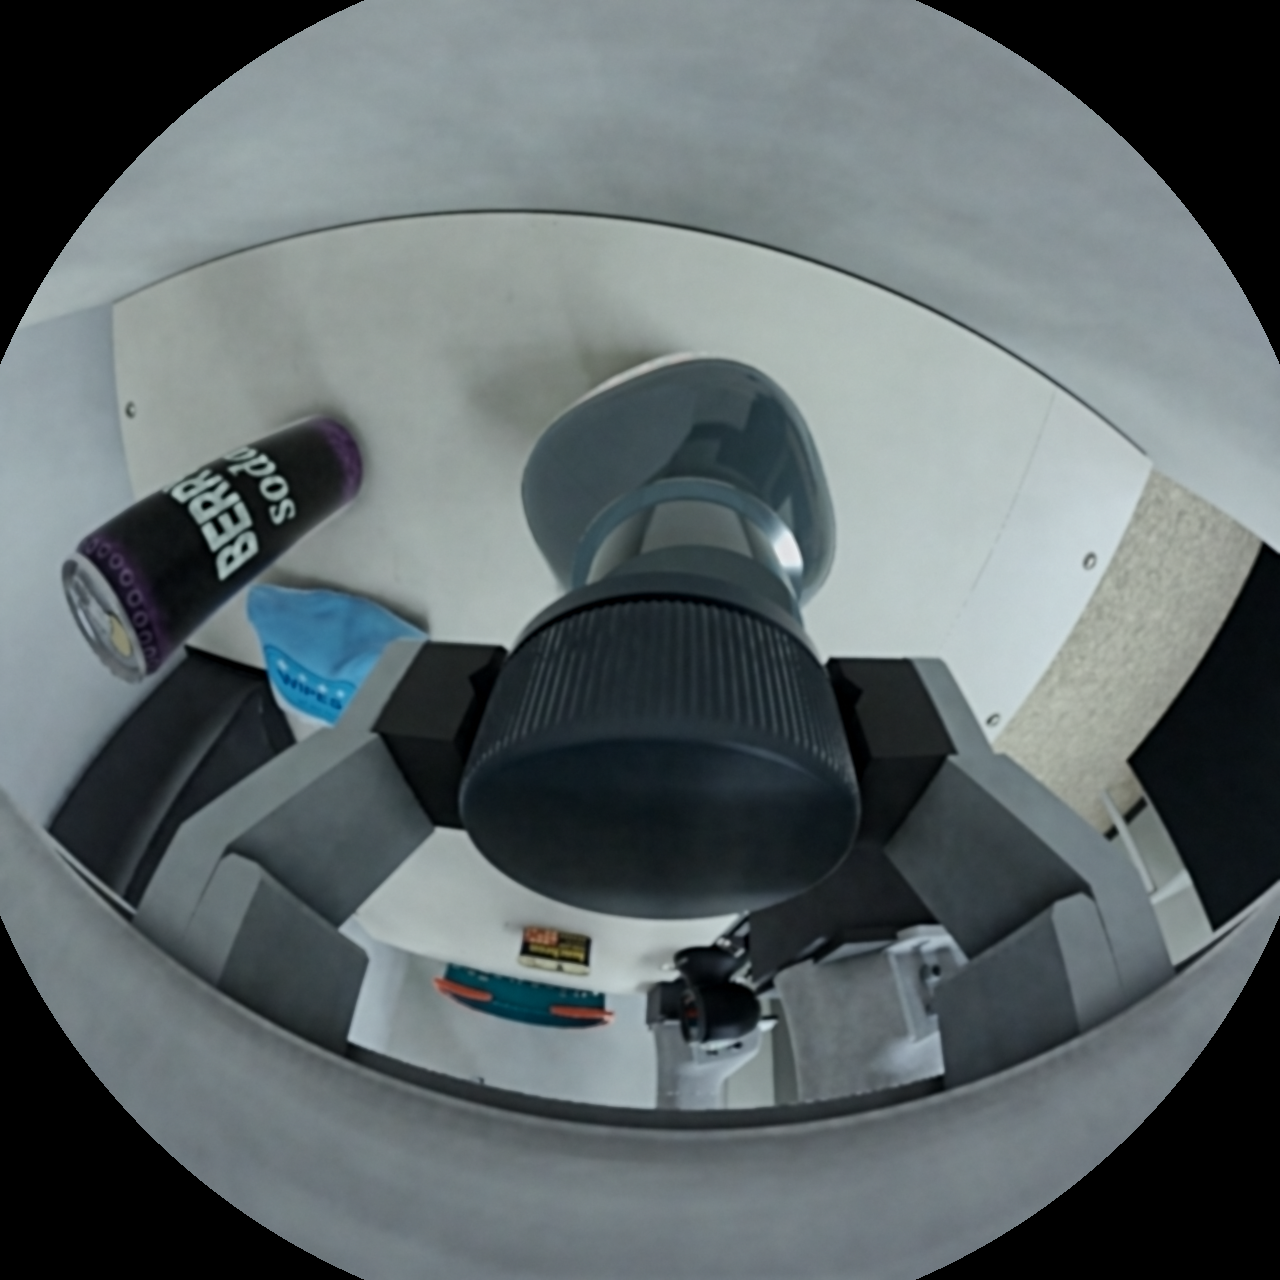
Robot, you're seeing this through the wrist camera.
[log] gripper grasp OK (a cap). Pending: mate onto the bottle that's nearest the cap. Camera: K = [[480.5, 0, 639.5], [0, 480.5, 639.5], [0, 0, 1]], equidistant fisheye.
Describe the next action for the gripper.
Tilt the cap's back end 2.2 degrees closer to the camera, pivoting on its leading end. Shift the cap 0.33 cm right. Then push it straight on.
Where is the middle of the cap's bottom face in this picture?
[663, 716]
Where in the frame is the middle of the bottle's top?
[689, 652]
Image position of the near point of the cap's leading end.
[659, 571]
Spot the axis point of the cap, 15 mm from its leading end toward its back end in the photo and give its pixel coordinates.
[658, 826]
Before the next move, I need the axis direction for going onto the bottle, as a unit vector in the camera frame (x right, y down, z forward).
[0.06, -0.59, 0.81]
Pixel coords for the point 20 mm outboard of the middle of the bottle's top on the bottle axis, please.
[693, 766]
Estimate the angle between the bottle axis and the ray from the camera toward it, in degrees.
37.5 degrees
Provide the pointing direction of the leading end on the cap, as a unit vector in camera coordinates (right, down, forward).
[0.06, -0.62, 0.78]
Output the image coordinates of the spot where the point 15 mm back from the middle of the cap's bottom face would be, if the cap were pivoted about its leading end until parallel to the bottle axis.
[659, 824]
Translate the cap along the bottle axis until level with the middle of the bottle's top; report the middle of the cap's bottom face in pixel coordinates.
[665, 652]
